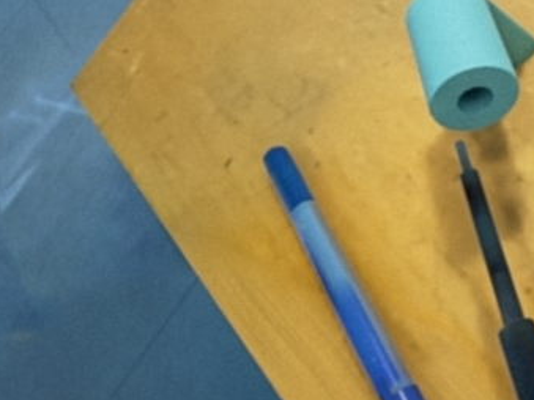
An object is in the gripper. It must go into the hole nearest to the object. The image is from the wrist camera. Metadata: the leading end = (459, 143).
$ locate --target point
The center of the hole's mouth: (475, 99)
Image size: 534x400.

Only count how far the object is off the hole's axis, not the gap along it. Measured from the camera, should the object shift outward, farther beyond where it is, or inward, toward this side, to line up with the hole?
Inward

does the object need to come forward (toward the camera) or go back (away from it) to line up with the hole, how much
forward, 9.1 mm

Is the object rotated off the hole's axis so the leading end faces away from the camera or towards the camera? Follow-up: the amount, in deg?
towards, 5.3 deg

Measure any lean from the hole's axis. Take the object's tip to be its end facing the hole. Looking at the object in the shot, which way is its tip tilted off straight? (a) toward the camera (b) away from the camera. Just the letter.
a

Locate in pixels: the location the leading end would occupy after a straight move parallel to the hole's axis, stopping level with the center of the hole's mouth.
(455, 130)

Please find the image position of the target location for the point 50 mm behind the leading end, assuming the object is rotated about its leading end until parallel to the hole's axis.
(517, 337)
